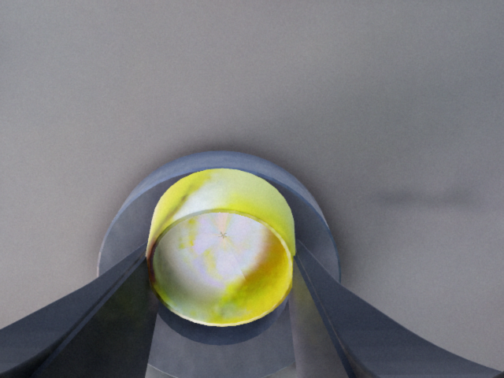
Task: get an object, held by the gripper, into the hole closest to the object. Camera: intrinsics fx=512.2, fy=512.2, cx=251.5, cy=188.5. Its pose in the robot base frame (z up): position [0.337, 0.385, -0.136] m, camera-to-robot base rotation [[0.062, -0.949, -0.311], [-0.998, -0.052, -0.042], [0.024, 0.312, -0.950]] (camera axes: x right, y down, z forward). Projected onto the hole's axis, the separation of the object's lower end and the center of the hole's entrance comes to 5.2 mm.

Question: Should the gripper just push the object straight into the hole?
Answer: Not yet. Tilt the object's rear end 11 deg closer to the camera, pivoting on its leading end. Shift the object 19.8 mm farther from the camera. Then guide it straight in.

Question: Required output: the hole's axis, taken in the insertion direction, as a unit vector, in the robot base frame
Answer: [0.00, 0.00, -1.00]

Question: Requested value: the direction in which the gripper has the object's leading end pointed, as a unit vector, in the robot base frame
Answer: [0.19, 0.00, -0.98]

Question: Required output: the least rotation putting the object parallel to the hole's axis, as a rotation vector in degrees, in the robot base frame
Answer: [0, 11, 0]

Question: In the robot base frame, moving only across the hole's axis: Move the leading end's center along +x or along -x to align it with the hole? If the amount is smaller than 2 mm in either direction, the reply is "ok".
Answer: -x
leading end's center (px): [223, 229]
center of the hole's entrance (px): [219, 284]
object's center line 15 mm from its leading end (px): [221, 263]
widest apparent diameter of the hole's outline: 142 px
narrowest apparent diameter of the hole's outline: 126 px
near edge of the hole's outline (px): [224, 218]
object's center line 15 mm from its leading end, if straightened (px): [221, 253]
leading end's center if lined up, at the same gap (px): [219, 293]
